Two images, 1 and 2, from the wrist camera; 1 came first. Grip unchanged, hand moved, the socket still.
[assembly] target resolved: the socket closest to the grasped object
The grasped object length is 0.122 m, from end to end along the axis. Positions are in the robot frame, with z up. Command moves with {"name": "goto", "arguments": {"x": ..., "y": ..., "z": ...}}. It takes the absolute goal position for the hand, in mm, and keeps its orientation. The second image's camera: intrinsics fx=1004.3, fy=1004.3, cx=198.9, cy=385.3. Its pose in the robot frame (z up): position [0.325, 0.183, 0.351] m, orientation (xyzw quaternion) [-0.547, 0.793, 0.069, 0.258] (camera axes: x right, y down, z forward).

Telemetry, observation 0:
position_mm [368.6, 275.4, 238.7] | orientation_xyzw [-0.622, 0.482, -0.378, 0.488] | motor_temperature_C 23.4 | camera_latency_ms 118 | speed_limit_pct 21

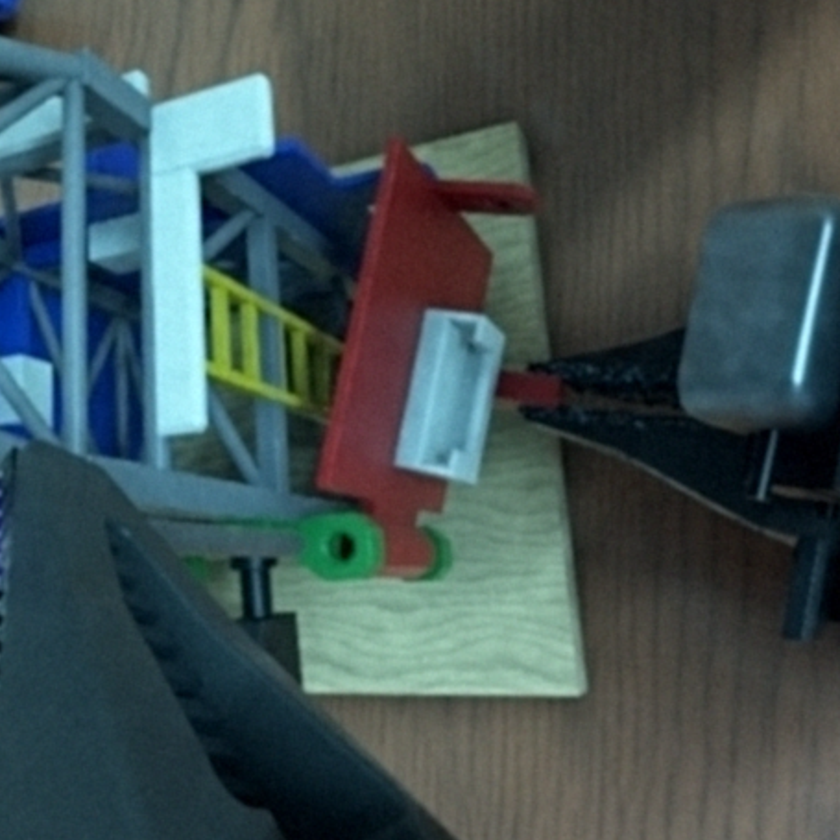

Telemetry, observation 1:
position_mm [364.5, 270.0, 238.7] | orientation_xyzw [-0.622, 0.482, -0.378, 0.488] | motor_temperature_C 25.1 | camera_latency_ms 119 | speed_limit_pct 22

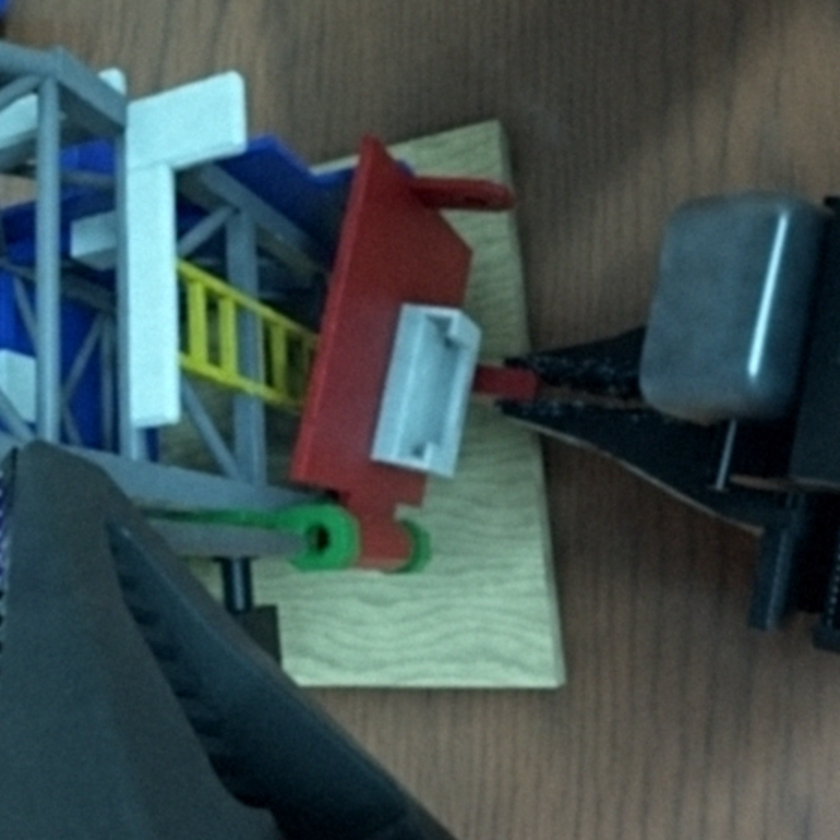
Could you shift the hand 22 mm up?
{"name": "goto", "arguments": {"x": 364.5, "y": 270.0, "z": 260.7}}
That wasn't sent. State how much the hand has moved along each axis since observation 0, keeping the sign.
[-4.1, -5.4, 0.0]
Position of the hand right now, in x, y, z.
[364.5, 270.0, 238.7]
